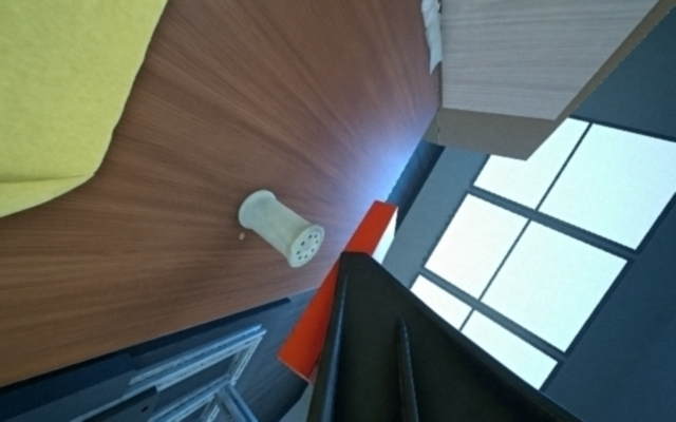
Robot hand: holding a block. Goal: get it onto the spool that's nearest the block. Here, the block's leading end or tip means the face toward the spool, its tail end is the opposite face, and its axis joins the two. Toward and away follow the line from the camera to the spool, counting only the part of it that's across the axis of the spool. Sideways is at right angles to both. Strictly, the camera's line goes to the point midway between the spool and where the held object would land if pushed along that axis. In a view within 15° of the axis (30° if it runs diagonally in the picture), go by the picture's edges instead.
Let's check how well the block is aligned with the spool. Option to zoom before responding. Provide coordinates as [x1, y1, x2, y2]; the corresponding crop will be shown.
[210, 122, 510, 422]
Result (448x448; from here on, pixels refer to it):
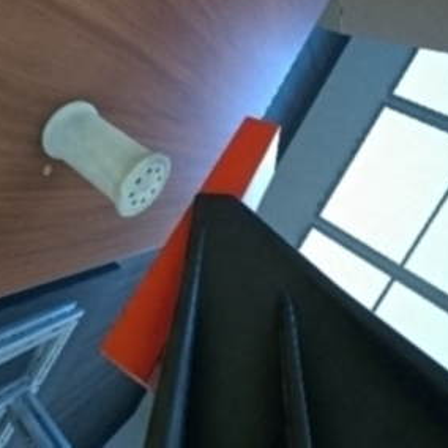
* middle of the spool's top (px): (146, 186)
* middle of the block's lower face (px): (194, 226)
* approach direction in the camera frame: [-0.77, -0.46, 0.44]
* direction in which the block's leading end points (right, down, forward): [-0.87, -0.29, 0.40]
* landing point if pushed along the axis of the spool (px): (133, 180)
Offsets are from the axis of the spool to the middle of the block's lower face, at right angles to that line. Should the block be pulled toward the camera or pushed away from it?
pushed
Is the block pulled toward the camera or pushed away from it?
pulled
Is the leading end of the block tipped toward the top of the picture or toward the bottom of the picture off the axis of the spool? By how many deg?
down, 11 deg
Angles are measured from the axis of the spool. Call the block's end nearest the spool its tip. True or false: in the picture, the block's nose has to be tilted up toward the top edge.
True
